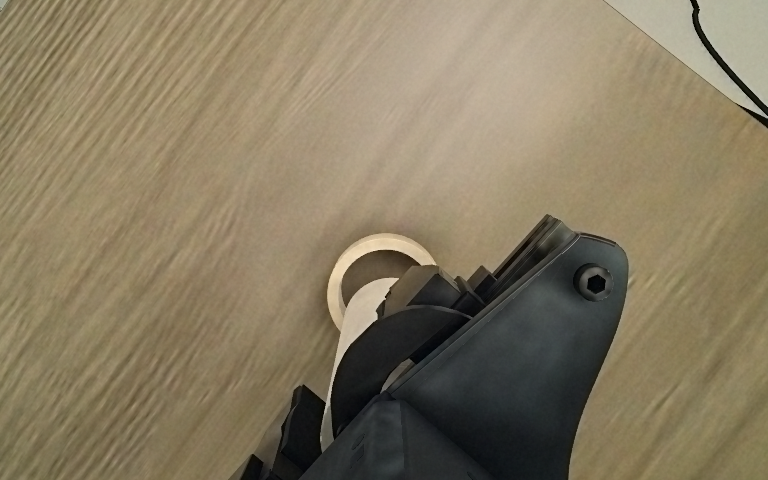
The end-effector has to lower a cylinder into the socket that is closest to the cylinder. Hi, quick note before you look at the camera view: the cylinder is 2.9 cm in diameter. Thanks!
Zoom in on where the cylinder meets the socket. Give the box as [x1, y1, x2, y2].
[260, 180, 500, 420]
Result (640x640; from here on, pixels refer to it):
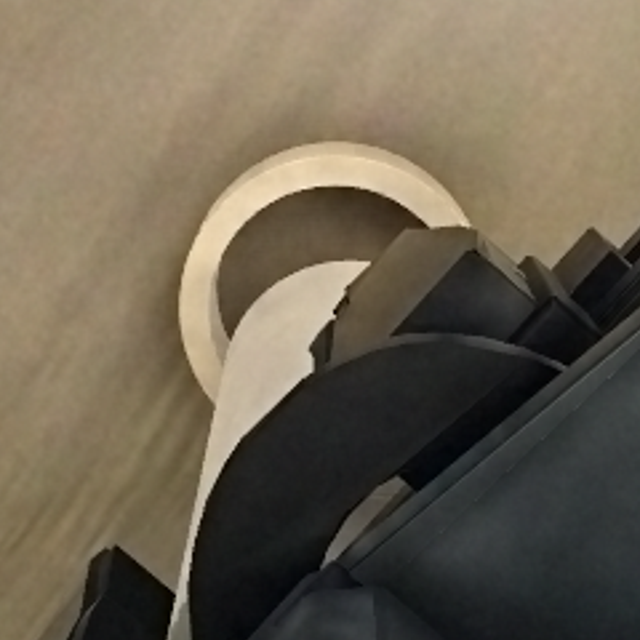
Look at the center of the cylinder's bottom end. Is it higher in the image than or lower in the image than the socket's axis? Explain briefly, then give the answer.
Leading end at (349, 384), socket at (334, 310)
Gap along the axis ≈ 33.1 mm
Pushed straight in, it lands at (349, 324)
Its miss has a component of 14.7 px down in the image
Scale that way ≈ 7.52 px/mm
Offset = 14.7 / 7.52 = 2.0 mm
=> lower
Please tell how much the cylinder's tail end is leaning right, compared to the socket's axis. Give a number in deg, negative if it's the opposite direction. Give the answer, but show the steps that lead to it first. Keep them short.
Leading end at (349, 384)
50 mm back along its center line: (355, 518)
If it were straight, that would be at (348, 516)
The difference has a component of 6.8 px right
At about 11.09 px/mm, that's 6.8 / 11.09 = 0.6 mm
Its tail end leans asin(0.6 / 50) = 1° that way, so its leading end points left
=> 1
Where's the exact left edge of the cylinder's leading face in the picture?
(222, 384)
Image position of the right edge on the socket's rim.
(460, 310)
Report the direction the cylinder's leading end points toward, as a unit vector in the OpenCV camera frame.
[0.00, -0.13, 0.99]
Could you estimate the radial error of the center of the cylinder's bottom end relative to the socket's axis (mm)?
2.8
